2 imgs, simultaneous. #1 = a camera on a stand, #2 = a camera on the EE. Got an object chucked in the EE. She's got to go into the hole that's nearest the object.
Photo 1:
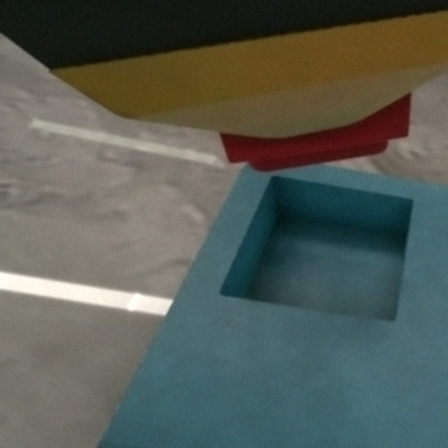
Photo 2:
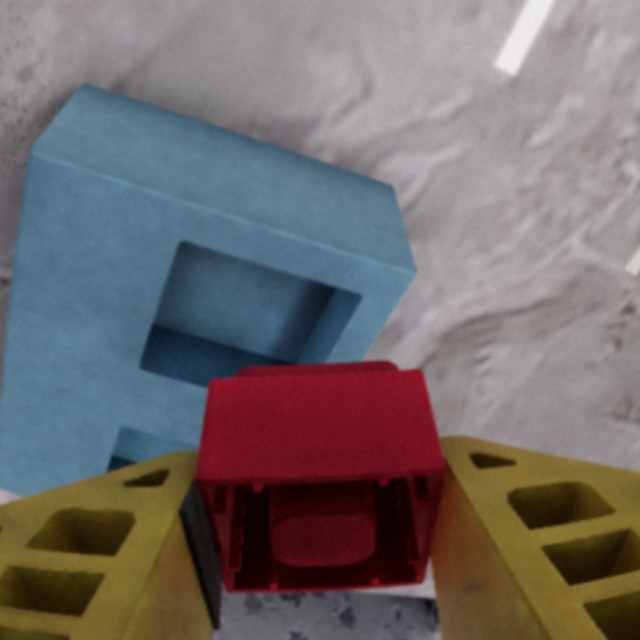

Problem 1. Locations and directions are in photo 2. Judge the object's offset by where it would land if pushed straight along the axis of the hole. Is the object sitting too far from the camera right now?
No

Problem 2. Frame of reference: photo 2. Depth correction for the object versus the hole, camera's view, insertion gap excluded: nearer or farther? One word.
farther

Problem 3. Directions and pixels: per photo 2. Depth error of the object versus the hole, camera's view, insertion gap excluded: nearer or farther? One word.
nearer

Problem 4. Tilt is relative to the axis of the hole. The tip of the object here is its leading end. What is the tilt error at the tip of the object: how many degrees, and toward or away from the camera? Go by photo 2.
4° away from the camera

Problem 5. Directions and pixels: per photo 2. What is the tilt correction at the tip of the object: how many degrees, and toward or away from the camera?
4° toward the camera

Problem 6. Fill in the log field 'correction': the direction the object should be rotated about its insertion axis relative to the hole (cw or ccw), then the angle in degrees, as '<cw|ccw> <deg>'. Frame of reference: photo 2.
cw 24

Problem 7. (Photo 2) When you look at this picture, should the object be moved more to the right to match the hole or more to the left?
left

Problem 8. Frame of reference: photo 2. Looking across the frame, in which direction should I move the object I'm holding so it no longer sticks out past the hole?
To the left.
